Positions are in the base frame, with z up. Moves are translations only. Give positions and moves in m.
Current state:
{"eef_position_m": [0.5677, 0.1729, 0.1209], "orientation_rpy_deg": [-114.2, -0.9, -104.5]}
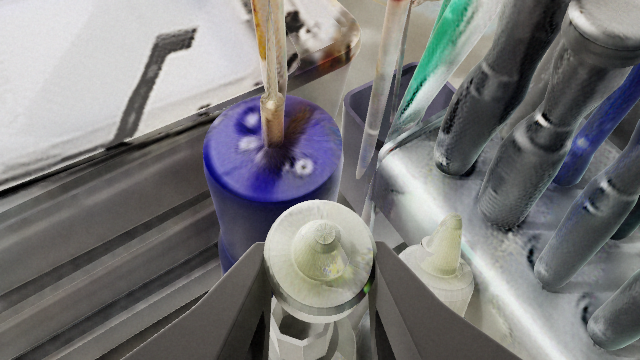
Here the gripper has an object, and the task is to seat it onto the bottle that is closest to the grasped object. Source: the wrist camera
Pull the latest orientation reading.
[-114.2, -0.9, -104.5]

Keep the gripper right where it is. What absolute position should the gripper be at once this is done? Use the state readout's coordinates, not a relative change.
[0.5677, 0.1729, 0.1209]
